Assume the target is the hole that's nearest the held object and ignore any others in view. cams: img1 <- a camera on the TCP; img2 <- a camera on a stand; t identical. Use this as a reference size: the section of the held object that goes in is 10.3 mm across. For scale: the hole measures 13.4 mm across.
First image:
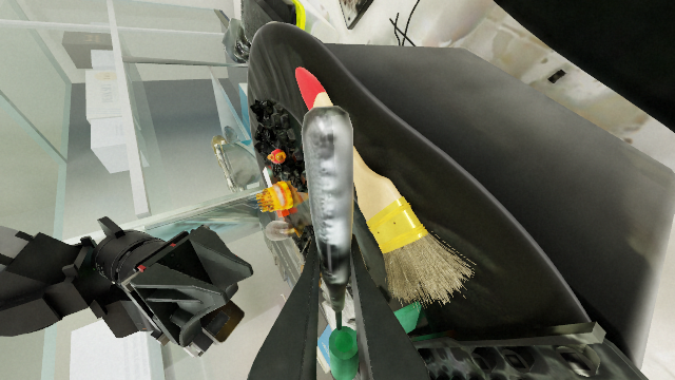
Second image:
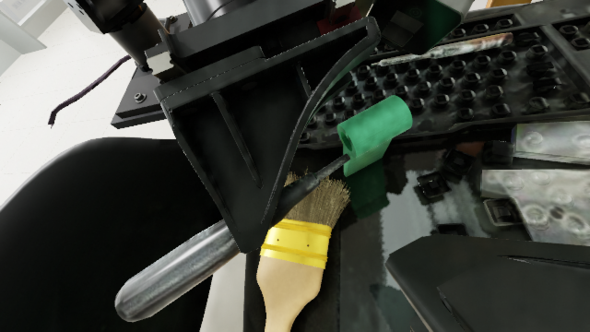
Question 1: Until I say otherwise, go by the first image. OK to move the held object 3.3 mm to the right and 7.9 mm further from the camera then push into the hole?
No. That move goes the wrong way. Tilt the held object's rear end 5 deg nearer to the camera, pivoting on its leading end. Move the held object 3.3 mm to the right and 7.9 mm nearer to the camera. Then push it straight in.
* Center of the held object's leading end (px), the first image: [339, 327]
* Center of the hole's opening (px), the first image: [344, 341]
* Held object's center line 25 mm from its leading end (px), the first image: [337, 303]
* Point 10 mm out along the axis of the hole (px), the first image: [343, 334]
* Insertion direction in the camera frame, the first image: [0.02, 0.87, 0.50]
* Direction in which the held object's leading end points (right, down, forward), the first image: [0.04, 0.91, 0.41]
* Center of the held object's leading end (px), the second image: [348, 156]
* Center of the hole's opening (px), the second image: [346, 141]
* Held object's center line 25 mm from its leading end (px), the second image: [312, 180]
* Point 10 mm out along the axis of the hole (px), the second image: [331, 149]
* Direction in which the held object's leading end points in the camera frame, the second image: [0.83, -0.56, 0.02]
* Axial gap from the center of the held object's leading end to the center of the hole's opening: 3.8 mm
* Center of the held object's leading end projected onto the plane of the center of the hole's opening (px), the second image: [354, 153]
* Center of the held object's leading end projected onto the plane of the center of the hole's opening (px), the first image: [339, 330]
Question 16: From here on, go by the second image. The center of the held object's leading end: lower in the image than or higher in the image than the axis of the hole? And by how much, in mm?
Lower, 8.2 mm
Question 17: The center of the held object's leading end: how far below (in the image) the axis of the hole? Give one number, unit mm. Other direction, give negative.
8.2
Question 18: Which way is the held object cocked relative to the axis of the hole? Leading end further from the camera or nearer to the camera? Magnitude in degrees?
Further, 1 deg
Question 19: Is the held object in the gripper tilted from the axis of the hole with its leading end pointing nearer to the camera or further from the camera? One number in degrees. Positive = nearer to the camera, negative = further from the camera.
-1
